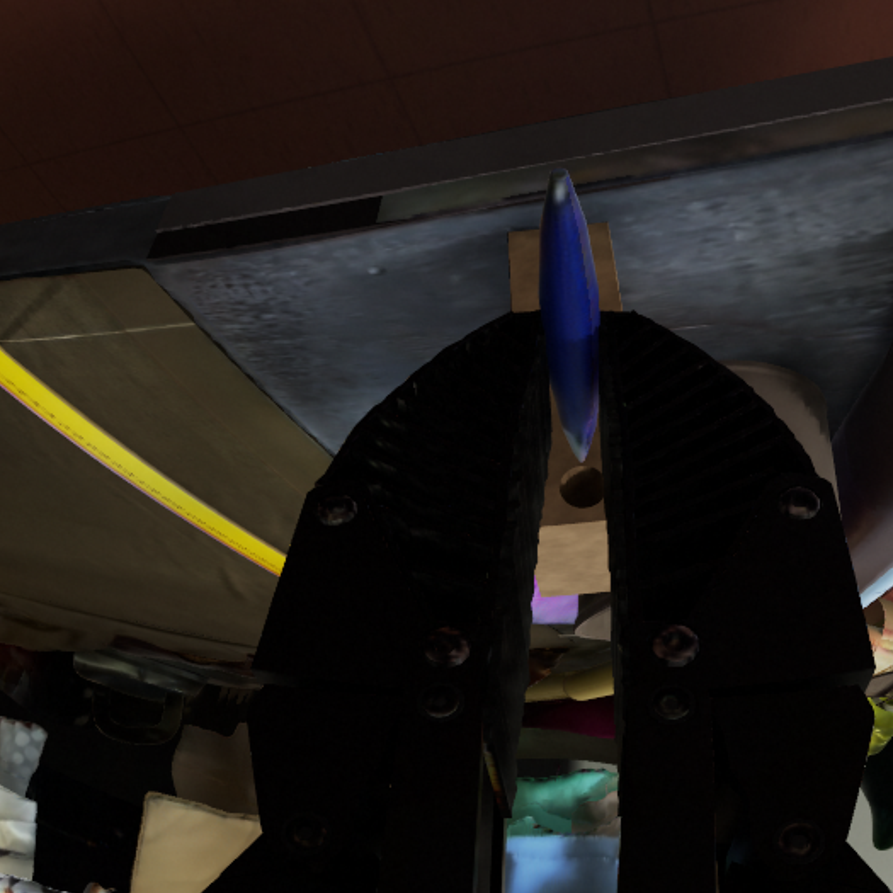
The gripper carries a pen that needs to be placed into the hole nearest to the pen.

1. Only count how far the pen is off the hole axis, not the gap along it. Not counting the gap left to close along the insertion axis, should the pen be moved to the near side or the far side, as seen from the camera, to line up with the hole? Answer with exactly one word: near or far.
near
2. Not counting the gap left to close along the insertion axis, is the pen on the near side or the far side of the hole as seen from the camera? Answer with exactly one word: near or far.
far
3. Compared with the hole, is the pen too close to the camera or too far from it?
Too far
